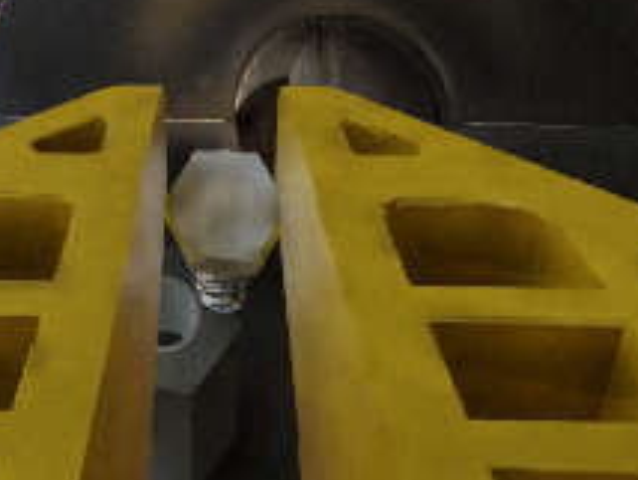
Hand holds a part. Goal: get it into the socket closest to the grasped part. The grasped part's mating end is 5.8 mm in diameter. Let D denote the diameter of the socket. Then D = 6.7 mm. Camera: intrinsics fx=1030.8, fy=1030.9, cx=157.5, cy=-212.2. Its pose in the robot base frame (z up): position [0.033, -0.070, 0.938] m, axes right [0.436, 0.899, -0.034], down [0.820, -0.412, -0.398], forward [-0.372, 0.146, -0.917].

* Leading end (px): (223, 284)
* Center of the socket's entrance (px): (163, 313)
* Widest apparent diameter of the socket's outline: 66 px
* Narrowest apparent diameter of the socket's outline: 63 px
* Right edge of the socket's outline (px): (195, 313)
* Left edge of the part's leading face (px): (195, 284)
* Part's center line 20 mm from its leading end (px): (225, 218)
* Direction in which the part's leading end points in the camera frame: [0.04, 0.67, 0.74]
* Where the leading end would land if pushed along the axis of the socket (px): (222, 289)
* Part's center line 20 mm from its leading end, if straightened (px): (227, 198)
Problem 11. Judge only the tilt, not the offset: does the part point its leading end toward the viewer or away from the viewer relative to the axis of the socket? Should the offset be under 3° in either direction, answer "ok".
Away
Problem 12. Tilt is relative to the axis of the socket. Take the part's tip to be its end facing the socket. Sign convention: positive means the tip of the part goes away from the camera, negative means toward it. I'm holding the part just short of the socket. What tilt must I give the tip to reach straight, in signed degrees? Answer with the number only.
-5
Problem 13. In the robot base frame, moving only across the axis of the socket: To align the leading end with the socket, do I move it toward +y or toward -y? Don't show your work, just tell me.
-y
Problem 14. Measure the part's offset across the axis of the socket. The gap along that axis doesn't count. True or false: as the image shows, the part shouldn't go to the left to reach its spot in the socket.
False
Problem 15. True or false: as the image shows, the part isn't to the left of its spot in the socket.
True
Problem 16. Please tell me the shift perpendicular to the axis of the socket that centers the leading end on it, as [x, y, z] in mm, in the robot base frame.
[-0.8, -6.8, 1.1]
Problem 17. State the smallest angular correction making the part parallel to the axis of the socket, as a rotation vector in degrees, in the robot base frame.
[-3, -5, 0]
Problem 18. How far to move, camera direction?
3 mm toward the camera.
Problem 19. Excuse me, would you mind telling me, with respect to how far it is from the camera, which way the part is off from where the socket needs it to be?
Too far from the camera
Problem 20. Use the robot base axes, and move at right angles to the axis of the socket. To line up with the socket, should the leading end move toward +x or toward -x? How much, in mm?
-x, 1 mm
